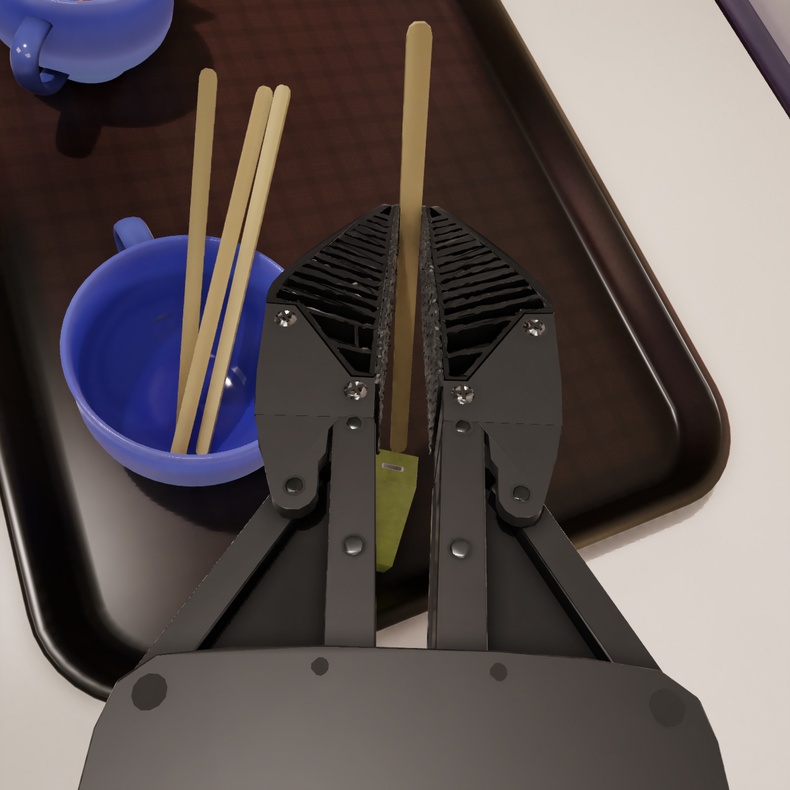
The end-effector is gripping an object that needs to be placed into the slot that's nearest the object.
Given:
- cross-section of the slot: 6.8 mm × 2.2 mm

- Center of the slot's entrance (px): (392, 467)
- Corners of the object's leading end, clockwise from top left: (390, 450), (404, 449), (405, 451), (391, 453)
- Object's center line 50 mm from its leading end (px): (403, 341)
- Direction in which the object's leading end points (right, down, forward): [-0.03, 0.73, 0.68]
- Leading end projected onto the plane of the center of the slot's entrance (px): (393, 468)
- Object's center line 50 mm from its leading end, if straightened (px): (431, 331)
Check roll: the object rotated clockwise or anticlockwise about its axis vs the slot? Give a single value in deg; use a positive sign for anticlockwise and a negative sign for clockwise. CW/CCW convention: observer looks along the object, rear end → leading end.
13.9
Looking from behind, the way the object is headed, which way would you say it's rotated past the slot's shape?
Counterclockwise.
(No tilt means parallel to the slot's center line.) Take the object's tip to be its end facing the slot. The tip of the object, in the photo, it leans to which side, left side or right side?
right
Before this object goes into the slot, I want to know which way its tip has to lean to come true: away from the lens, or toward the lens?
Toward the lens
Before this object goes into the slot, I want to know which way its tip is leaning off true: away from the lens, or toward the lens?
Away from the lens
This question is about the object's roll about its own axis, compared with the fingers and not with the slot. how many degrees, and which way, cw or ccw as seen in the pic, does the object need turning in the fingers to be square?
9.7° cw
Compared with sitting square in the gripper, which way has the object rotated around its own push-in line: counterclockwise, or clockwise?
It has rotated counterclockwise, by 9.7 degrees.
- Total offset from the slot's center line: 0.0005 m
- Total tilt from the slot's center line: 12.8°
